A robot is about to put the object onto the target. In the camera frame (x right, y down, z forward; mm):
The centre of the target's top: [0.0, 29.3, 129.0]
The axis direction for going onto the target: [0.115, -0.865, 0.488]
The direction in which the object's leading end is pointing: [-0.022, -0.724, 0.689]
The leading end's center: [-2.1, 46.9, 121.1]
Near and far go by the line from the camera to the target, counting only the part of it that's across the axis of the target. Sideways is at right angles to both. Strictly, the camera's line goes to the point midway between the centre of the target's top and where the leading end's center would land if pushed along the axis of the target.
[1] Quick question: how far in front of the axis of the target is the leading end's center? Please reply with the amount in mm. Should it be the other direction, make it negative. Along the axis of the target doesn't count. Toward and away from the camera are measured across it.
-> -1.7

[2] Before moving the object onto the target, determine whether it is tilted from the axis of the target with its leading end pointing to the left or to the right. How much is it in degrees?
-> Left, 7 deg

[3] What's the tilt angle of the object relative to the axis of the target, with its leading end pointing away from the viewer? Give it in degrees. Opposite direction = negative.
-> +15

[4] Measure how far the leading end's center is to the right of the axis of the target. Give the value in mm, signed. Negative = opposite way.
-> +0.2
